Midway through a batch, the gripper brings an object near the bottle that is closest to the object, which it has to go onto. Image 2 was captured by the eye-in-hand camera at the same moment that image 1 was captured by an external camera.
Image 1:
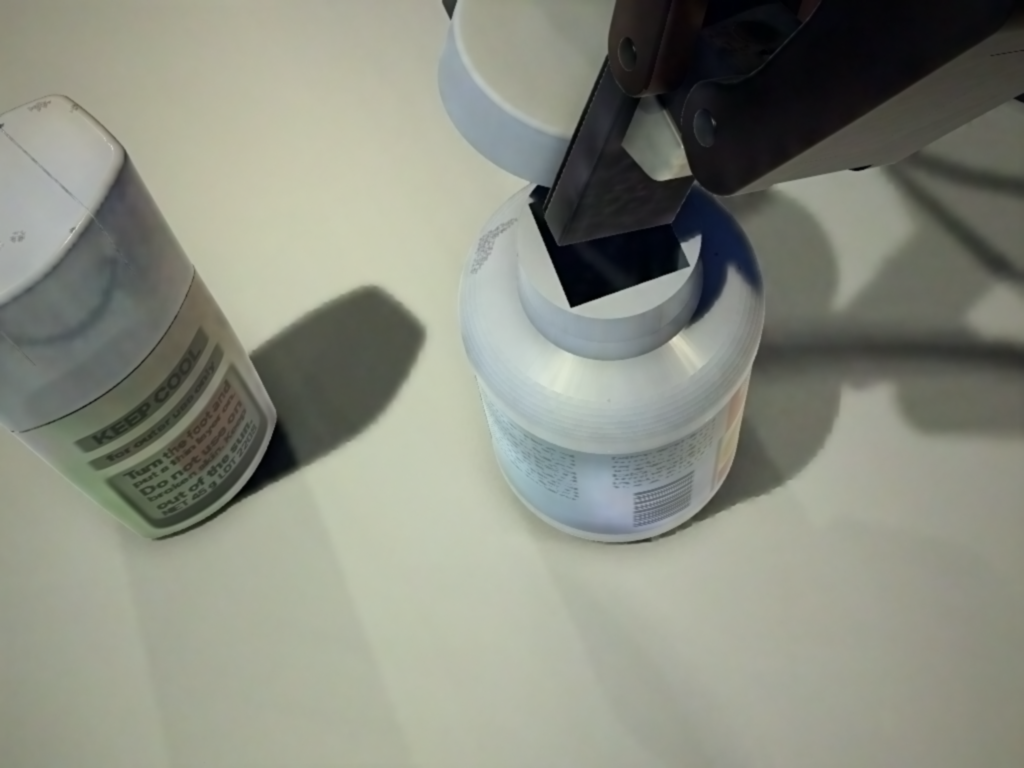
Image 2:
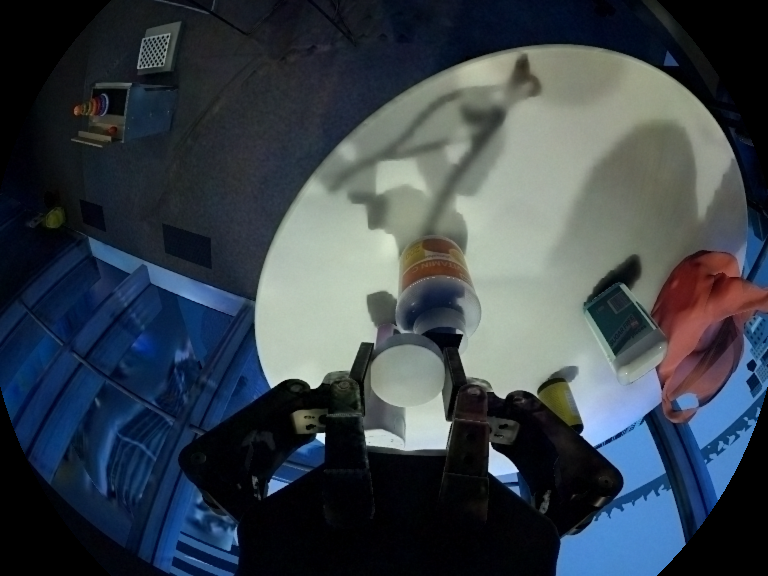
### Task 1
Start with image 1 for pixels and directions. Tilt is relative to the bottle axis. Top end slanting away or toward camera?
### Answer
away

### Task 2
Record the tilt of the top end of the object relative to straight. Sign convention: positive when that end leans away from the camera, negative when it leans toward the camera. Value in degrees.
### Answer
8.1°

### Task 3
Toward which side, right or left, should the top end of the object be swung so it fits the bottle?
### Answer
left

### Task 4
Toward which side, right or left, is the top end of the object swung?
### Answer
right

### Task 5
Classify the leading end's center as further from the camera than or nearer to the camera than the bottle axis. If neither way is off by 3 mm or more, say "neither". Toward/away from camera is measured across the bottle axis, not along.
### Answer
further

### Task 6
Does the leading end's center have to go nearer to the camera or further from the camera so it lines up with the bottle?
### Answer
nearer
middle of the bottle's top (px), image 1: (608, 234)
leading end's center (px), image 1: (556, 93)
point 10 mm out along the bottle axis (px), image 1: (607, 205)
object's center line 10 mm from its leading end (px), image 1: (573, 51)
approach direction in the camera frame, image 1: [0.08, 0.38, 0.92]
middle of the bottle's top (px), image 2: (441, 345)
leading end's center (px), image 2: (407, 365)
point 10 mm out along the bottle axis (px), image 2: (443, 359)
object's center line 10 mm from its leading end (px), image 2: (407, 376)
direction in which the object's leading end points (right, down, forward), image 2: [0.09, -0.26, 0.96]
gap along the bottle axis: 15.2 mm
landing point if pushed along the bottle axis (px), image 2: (408, 345)
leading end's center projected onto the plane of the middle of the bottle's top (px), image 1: (560, 143)
